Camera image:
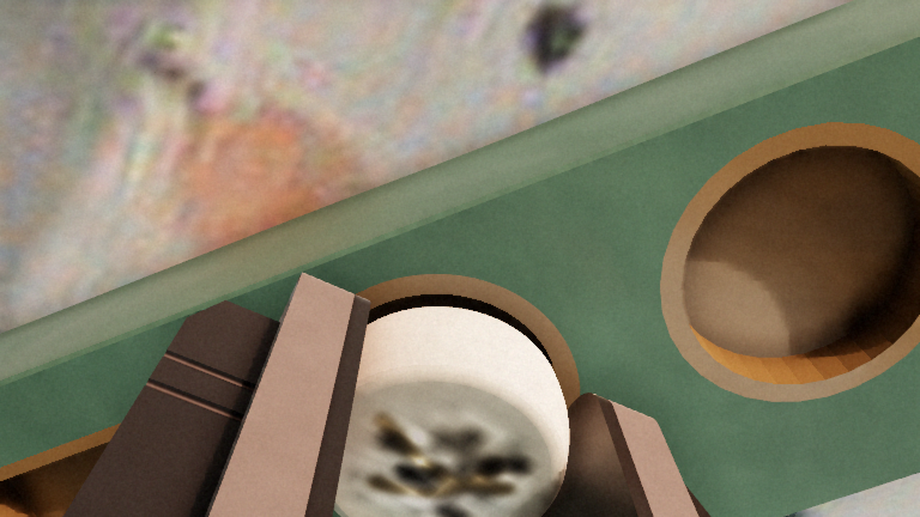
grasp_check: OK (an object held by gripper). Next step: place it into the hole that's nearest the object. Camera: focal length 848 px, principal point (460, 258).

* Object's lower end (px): (442, 398)
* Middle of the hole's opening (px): (435, 406)
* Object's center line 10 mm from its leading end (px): (435, 470)
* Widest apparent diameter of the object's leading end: 236 px
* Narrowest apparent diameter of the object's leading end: 181 px
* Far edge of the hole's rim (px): (439, 505)
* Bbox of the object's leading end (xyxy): [324, 300, 560, 482]
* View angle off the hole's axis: 34°
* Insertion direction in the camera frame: [-0.04, -0.40, 0.91]
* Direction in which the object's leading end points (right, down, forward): [0.04, -0.52, 0.85]
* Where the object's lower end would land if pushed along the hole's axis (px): (440, 352)
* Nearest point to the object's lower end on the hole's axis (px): (436, 456)
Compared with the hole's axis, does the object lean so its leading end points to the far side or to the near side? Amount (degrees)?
Near side, 7°
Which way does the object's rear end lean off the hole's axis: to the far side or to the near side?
Far side
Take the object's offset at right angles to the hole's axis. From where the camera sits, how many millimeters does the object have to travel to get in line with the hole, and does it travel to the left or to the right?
1 mm, to the left
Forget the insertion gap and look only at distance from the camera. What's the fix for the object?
Move it away from the camera.
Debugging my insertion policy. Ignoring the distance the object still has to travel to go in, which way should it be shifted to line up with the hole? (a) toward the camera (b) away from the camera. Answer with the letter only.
b
